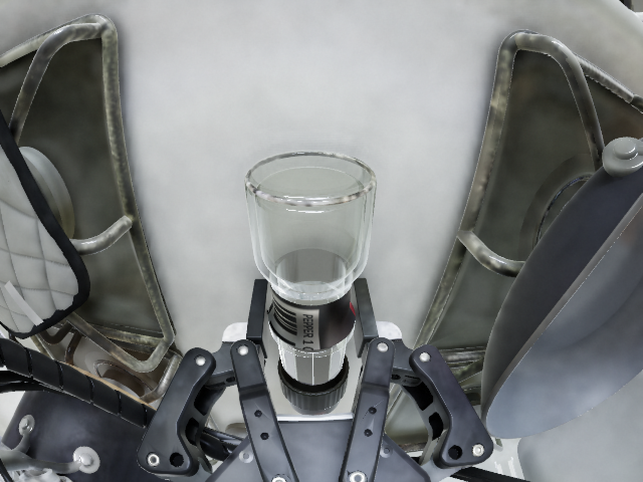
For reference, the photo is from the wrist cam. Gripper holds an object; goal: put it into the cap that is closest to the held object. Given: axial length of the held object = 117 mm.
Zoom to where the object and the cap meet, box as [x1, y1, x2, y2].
[180, 130, 520, 470]
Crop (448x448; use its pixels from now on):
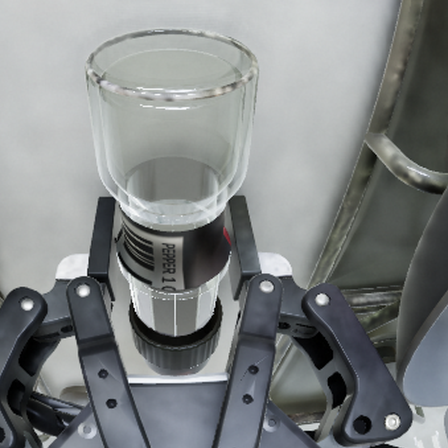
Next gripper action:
Tilt the object's back end 4° away from the viewer, pivoting on its leading end. Move the object 2.3 mm toward the viewer. Then slide it straight in.
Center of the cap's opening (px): (175,309)
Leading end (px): (174,301)
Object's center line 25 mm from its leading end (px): (174,269)
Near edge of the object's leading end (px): (175,337)
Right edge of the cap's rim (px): (218,308)
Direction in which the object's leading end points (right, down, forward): [-0.02, 0.81, 0.58]
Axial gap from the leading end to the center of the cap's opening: 3.5 mm
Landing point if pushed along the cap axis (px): (174,305)
